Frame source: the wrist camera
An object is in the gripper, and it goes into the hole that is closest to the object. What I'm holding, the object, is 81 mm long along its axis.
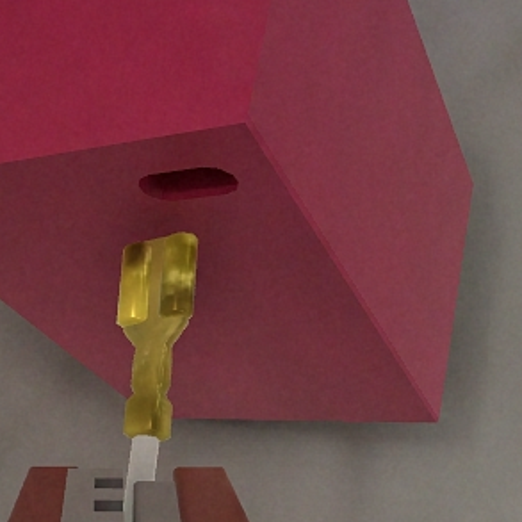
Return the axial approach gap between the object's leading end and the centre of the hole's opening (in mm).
1.6
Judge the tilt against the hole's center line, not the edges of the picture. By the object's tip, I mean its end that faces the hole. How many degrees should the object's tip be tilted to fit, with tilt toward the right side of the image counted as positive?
10°
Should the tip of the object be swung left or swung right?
It should be swung right.
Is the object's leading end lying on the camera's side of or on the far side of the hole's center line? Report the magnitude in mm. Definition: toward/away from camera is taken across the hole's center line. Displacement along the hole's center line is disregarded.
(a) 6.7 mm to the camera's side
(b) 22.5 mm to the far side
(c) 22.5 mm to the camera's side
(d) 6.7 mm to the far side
d
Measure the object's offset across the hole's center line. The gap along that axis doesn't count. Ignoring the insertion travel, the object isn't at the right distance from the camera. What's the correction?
Bring it closer to the camera.
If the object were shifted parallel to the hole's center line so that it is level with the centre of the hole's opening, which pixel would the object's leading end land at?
[163, 221]
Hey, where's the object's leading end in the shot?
[160, 237]
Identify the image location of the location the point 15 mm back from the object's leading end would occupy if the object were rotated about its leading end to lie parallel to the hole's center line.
[124, 396]
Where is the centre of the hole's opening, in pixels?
[187, 184]
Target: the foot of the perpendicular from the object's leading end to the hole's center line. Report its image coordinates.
[183, 201]
